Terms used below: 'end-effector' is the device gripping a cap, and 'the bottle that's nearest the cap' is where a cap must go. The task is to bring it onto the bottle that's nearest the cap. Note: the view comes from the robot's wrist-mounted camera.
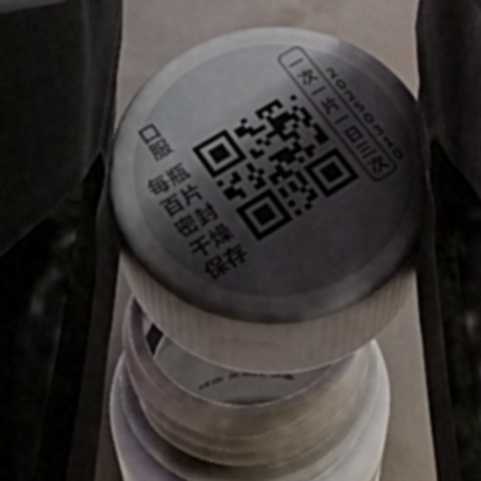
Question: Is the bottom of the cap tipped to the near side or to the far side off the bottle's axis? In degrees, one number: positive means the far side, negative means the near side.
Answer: 12.2
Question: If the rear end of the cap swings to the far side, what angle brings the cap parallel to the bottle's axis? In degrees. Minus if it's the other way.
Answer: 12.2
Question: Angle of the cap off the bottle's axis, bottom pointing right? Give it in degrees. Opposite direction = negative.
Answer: 0.2
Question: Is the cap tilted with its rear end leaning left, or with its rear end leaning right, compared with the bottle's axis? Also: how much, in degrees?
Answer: left, 0.2 deg
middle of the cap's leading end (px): (275, 222)
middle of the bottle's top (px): (248, 308)
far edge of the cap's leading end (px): (271, 88)
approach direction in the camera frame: [-0.06, 0.67, 0.74]
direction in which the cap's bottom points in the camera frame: [-0.07, 0.50, 0.86]
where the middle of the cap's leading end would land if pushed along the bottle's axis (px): (275, 306)
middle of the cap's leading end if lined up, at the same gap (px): (245, 224)
